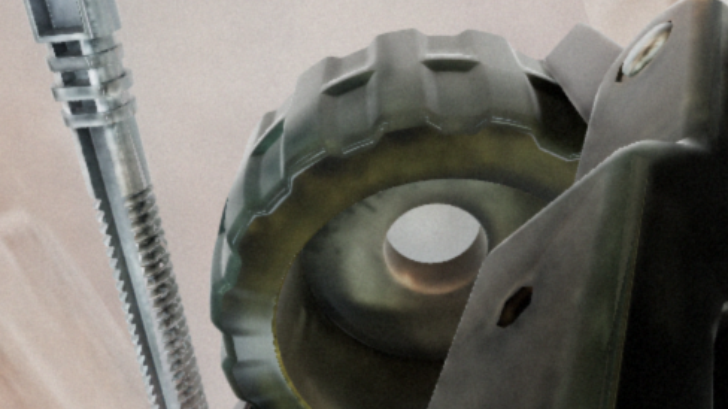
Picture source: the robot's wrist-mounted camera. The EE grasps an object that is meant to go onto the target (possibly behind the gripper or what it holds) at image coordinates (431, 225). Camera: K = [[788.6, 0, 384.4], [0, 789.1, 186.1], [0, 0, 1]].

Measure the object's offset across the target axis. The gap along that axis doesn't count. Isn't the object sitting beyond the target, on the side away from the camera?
No
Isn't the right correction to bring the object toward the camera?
No
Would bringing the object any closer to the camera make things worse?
Yes
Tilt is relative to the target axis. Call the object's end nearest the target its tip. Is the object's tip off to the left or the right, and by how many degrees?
The left, 5°
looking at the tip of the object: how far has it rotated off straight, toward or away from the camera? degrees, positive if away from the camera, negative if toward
-4°
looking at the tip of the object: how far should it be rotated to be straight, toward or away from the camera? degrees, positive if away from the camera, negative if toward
+4°
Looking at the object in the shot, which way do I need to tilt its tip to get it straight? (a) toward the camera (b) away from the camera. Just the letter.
b
